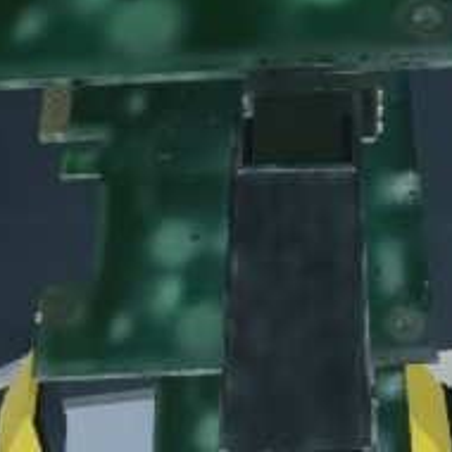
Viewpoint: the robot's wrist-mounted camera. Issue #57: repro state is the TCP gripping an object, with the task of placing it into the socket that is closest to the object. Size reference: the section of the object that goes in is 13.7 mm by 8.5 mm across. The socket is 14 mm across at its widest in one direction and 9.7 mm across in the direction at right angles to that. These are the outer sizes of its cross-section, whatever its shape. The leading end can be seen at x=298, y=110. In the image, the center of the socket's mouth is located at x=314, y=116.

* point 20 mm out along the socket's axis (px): x=322, y=275
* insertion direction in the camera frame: [-0.03, -0.77, 0.64]
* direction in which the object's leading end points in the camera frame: [0.00, -0.76, 0.65]
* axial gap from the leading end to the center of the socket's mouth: 2 mm
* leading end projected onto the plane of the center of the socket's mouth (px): x=297, y=92
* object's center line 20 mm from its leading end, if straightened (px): x=304, y=275

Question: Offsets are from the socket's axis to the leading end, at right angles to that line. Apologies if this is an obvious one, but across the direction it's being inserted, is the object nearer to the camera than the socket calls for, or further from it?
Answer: nearer

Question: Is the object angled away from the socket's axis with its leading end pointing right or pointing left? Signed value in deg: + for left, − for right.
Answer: -2

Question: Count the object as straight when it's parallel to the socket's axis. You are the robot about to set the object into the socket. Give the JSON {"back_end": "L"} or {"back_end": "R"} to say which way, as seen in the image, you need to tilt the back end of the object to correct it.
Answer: {"back_end": "R"}

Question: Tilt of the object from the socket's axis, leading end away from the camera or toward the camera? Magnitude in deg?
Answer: 1° away

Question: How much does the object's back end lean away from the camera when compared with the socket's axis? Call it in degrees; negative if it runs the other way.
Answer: -1

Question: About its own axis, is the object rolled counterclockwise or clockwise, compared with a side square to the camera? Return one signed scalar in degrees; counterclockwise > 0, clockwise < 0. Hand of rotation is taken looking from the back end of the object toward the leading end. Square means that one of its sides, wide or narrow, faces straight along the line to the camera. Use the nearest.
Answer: 3
